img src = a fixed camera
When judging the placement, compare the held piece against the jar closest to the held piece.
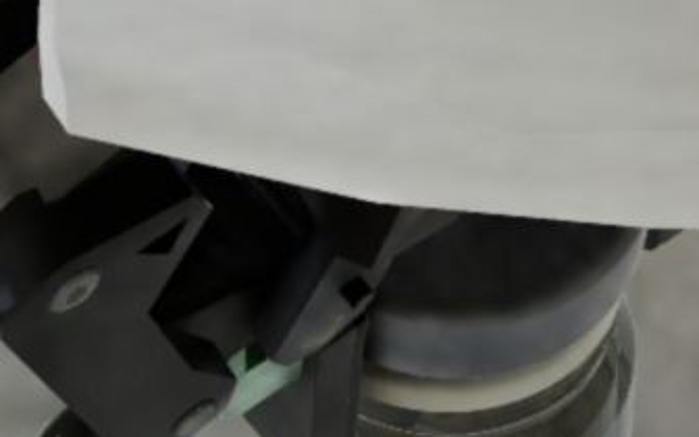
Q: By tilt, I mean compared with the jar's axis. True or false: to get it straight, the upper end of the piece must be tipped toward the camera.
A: False
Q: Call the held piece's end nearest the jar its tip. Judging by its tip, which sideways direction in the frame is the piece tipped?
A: Left
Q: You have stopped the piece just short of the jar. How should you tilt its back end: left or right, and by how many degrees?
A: Left, 4°
